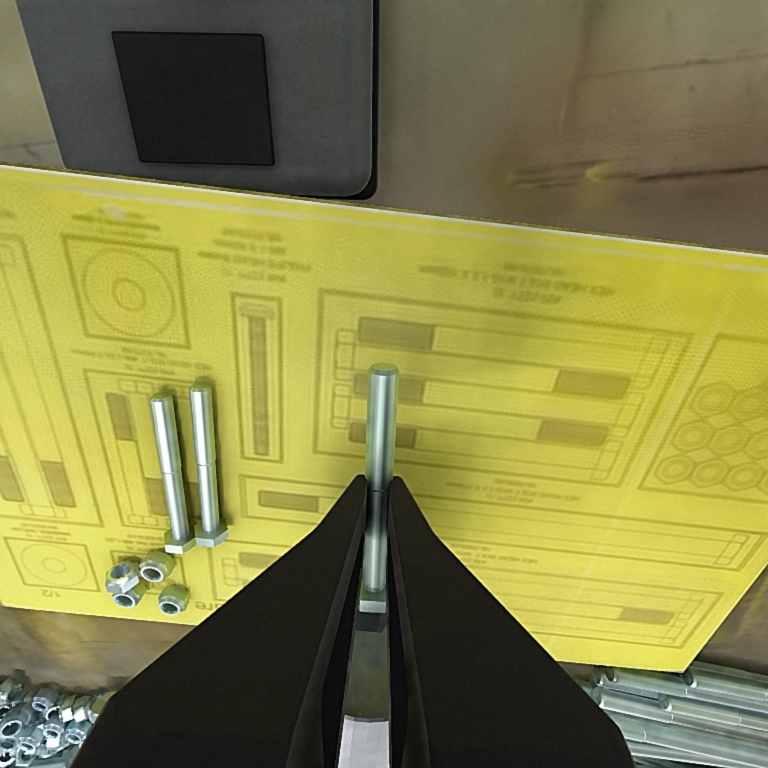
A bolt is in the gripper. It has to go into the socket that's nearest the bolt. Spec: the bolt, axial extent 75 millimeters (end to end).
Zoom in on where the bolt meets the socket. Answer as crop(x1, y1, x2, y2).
crop(270, 450, 530, 710)
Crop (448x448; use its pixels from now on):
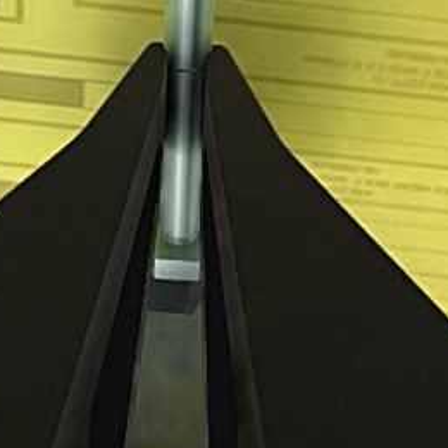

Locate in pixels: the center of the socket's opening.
(172, 274)

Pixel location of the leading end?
(178, 250)

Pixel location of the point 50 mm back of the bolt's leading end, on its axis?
(189, 12)

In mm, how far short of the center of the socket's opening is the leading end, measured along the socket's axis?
6.6 mm

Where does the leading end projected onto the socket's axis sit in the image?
(175, 251)

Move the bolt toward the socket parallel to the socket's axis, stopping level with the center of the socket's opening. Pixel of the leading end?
(175, 273)

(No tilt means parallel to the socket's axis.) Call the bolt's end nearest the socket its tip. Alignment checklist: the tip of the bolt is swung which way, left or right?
right

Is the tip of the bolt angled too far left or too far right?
Too far right

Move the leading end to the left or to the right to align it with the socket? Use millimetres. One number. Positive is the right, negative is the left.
-0.6

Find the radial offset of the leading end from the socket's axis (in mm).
0.7 mm
